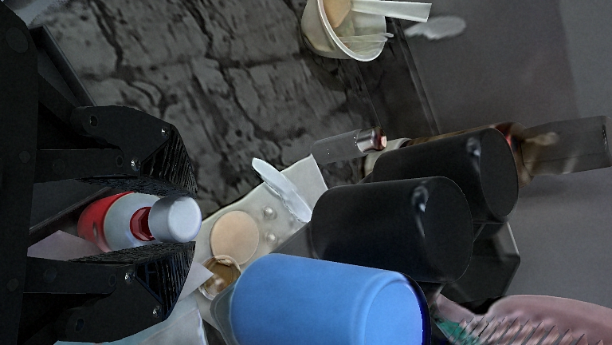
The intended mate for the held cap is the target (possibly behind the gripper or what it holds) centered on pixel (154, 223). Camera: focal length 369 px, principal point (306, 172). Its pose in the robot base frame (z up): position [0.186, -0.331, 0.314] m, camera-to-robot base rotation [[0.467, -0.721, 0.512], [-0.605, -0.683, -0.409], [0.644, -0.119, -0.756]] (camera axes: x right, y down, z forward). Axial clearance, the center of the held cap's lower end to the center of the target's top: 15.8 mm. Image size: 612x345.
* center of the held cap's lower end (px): (165, 219)
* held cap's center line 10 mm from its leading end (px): (179, 219)
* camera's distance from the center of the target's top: 21.8 cm
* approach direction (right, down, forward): [-0.64, 0.12, 0.76]
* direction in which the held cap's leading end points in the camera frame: [-0.90, 0.07, 0.43]
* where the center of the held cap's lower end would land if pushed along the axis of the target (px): (154, 220)

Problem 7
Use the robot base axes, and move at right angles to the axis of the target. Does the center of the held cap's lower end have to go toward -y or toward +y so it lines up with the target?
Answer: -y

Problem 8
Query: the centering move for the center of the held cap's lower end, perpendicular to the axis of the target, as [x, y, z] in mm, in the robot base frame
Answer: [-1.3, -1.1, 0.0]

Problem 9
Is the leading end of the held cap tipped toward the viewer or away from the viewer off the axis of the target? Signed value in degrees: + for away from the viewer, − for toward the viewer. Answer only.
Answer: -24

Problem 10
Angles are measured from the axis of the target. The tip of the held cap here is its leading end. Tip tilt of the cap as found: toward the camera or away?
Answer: As found, the tip is tilted 24° toward the camera.

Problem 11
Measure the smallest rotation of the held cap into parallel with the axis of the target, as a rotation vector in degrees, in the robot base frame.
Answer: [-19, -15, 0]

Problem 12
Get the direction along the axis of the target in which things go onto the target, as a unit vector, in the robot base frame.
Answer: [0.00, 0.00, -1.00]
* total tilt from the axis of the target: 24°
